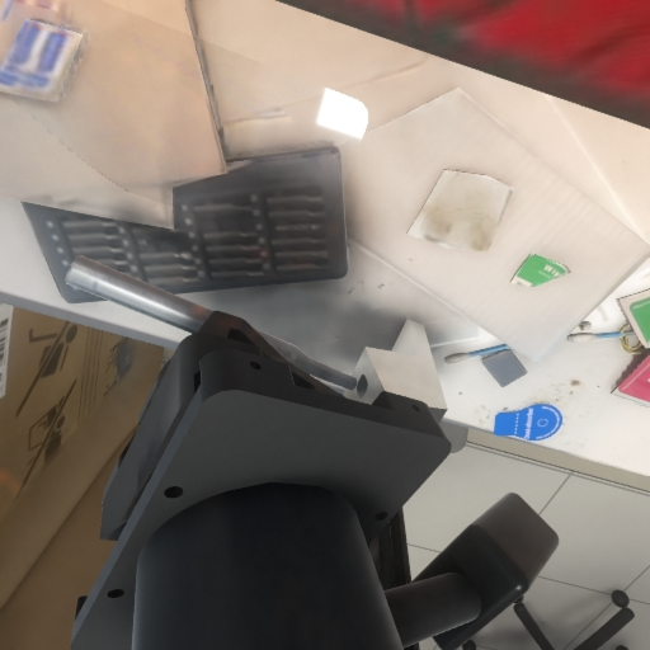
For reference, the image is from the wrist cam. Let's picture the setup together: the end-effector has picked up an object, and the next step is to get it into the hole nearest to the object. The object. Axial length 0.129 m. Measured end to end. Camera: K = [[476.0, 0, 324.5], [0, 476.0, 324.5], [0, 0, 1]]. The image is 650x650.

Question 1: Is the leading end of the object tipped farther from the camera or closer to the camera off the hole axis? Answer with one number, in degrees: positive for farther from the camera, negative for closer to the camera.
-1

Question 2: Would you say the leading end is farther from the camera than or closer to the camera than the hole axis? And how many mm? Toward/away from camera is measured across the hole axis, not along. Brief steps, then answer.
Leading end at [355, 384], hole at [362, 386]
Gap along the axis ≈ 4.5 mm
Pushed straight in, it lands at [363, 386]
Its miss has a component of 1.5 px closer to the camera
Scale that way ≈ 0.94 px/mm
Offset = 1.5 / 0.94 = 1.6 mm
Answer: closer, 1.6 mm

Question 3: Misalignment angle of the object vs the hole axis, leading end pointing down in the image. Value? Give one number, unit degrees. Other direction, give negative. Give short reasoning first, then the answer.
Leading end at [355, 384]
50 mm back along its center line: [257, 344]
If it were straight, that would be at [250, 369]
The difference has a component of 25.8 px up in the image
At about 2.32 px/mm, that's 25.8 / 2.32 = 11.1 mm
Its rear end leans asin(11.1 / 50) = 13° that way, so its leading end points down in the image
Answer: 13
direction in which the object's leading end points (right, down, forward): [0.87, 0.39, 0.31]
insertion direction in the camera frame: [0.92, 0.17, 0.35]
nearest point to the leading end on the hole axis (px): [353, 385]
